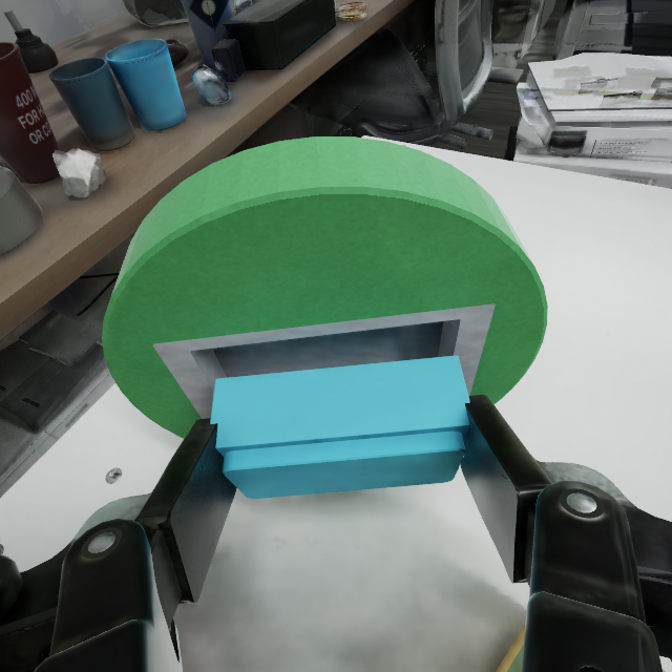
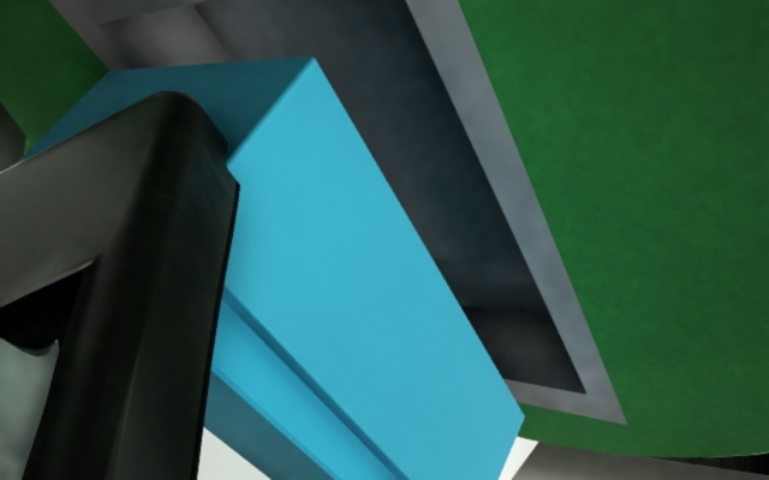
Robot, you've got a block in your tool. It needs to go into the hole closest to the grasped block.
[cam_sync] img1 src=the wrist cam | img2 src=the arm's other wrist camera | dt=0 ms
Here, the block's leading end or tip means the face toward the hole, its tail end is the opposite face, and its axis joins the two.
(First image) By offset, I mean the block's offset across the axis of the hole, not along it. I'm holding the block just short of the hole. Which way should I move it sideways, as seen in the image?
Left.
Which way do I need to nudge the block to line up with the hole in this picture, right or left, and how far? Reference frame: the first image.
Left, 2.0 mm
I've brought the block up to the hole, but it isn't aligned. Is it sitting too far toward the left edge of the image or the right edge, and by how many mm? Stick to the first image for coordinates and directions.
The right edge, 2.0 mm
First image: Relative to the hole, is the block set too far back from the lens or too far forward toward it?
Too far back from the lens, 4.5 mm.
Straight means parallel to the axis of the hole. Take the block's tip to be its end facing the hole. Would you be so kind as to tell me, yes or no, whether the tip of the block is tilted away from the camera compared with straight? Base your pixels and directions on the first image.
No
